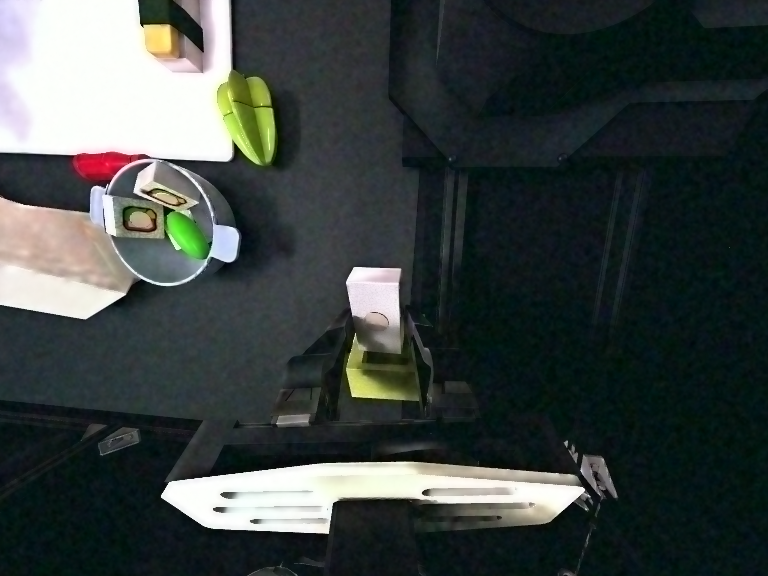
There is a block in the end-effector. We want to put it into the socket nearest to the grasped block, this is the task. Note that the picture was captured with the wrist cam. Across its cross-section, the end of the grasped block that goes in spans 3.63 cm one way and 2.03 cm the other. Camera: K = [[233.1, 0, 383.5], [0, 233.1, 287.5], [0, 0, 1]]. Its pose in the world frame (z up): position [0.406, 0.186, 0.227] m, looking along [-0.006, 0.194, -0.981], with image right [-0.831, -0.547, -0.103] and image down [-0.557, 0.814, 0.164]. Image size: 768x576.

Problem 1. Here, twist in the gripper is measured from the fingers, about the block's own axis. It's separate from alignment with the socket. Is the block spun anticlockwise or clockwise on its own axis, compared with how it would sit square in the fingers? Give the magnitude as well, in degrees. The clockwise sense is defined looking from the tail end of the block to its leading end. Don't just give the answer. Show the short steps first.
Across its leading end, its midline runs from x=361, y=341 to x=402, y=345
Square in the fingers, that would run from x=360, y=344 to x=403, y=342
So it's rolled about 10° clockwise
Final answer: Clockwise, 10 deg
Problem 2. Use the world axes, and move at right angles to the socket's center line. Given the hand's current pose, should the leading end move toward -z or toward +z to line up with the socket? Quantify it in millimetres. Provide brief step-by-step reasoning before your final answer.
Move to the right ≈ 2.6 mm, along [-0.79, -0.60, -0.13]
Move further from the camera ≈ -10.0 mm, along [0.35, -0.27, -0.90]
z: 2.6 × -0.13 + -10.0 × -0.9 = 8.7 mm
Final answer: +z, 8.7 mm
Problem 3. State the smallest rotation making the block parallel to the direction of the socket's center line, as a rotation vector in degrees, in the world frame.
[1, 0, -1]
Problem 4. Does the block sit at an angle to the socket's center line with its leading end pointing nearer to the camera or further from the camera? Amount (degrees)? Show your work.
If it were straight, the block would be seen about 42° from end-on
It's seen about 42° from end-on
Its tail end leans 42 - 42 = 0°
Final answer: 0 deg
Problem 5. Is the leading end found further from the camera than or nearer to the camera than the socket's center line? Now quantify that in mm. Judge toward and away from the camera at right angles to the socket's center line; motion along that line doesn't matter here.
Further, 10.0 mm
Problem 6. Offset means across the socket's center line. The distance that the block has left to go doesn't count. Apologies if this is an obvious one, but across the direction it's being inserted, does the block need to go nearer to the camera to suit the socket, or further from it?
nearer
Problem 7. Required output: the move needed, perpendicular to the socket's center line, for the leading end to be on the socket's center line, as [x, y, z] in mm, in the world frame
[-5.6, 1.1, 8.6]
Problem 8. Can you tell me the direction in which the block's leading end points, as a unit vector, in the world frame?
[-0.52, 0.74, -0.43]
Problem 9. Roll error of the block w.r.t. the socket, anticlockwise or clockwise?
Clockwise
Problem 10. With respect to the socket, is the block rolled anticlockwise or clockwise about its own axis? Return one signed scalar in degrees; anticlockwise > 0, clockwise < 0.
-4
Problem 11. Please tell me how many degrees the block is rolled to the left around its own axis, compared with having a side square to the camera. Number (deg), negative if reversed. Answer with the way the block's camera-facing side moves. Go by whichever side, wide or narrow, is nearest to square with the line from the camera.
15
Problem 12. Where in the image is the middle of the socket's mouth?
x=385, y=353
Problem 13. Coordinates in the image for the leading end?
x=381, y=343
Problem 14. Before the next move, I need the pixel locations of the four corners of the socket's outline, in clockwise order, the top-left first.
x=365, y=342, x=408, y=344, x=408, y=365, x=361, y=363
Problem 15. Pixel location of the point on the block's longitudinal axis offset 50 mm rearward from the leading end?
x=377, y=297
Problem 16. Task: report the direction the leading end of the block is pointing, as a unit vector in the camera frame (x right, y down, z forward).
[0.07, 0.82, 0.57]
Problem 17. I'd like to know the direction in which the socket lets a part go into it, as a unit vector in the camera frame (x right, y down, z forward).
[0.05, 0.82, 0.56]
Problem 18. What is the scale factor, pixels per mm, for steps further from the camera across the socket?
1.0
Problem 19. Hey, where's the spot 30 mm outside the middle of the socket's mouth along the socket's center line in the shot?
x=384, y=327
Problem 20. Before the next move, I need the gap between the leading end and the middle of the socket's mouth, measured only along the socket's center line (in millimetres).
1.4 mm
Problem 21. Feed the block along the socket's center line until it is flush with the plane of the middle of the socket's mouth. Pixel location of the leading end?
x=382, y=344
